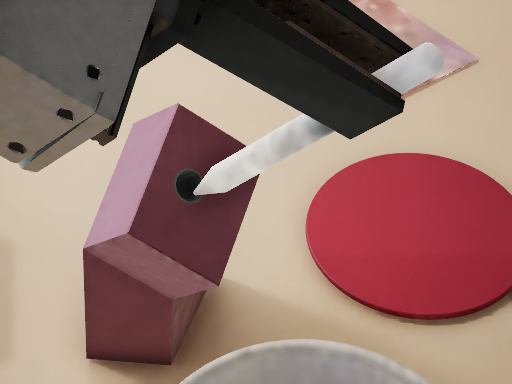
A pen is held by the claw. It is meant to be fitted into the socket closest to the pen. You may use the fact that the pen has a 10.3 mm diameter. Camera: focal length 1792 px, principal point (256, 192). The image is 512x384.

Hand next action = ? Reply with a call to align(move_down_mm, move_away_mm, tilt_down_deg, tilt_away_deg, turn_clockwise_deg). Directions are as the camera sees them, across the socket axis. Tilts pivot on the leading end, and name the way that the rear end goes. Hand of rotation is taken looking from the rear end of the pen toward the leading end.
align(-3.1, -0.2, 6, -5, 0)
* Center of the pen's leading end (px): (194, 193)
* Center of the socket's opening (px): (189, 185)
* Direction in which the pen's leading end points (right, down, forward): [-0.57, 0.31, 0.76]
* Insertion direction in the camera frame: [-0.54, 0.19, 0.82]
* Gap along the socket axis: 0.9 mm
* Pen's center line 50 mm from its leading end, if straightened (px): (272, 164)
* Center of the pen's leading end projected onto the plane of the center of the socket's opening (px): (193, 193)
